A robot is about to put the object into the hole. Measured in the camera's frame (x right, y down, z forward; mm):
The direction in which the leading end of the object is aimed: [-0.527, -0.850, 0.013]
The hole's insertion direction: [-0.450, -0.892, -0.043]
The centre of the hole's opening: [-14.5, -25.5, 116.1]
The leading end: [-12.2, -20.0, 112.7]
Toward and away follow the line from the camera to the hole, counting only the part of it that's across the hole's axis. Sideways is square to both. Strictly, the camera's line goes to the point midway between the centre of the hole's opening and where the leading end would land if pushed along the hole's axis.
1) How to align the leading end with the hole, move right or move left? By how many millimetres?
Right, 0.4 mm

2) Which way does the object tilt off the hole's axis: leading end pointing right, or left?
Left

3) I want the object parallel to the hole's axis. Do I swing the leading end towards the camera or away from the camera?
Towards

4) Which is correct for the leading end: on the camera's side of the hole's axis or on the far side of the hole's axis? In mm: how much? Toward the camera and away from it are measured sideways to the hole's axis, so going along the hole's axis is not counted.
Camera's side, 3.7 mm
